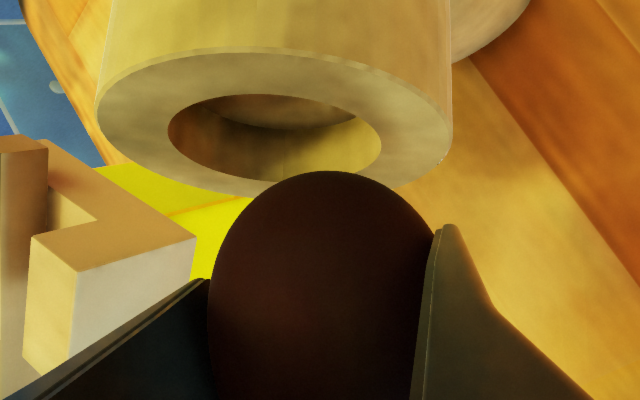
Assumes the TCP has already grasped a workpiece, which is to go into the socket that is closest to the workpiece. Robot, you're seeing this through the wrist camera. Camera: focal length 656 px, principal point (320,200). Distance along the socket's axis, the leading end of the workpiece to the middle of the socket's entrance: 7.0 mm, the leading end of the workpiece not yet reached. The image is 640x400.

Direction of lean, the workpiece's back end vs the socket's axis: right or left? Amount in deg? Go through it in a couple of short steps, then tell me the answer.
Leading end at (312,172)
30 mm back along its center line: (339,359)
If it were straight, that would be at (302,362)
The difference has a component of 39.7 px right
At about 6.56 px/mm, that's 39.7 / 6.56 = 6.1 mm
Its back end leans asin(6.1 / 30) = 12° that way, so its leading end points left
=> 12 degrees right
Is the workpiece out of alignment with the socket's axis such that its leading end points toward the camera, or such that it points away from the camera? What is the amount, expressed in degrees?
12 degrees toward
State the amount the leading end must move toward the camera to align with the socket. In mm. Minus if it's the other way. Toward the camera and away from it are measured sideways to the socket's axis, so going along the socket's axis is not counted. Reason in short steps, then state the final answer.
Leading end at (312,172), socket at (275,144)
Gap along the axis ≈ 7.0 mm
Pushed straight in, it lands at (314,133)
Its miss has a component of 14.4 px toward the camera
Scale that way ≈ 2.43 px/mm
Offset = 14.4 / 2.43 = 5.9 mm
=> -5.9
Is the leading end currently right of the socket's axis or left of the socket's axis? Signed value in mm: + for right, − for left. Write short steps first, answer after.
Leading end at (312,172), socket at (275,144)
Gap along the axis ≈ 7.0 mm
Pushed straight in, it lands at (314,133)
Its miss has a component of 38.9 px right
Scale that way ≈ 5.9 px/mm
Offset = 38.9 / 5.9 = 6.6 mm
=> 6.6
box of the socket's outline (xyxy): [168, 94, 380, 182]
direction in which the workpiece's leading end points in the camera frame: [-0.14, -0.98, 0.11]
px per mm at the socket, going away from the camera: 2.3
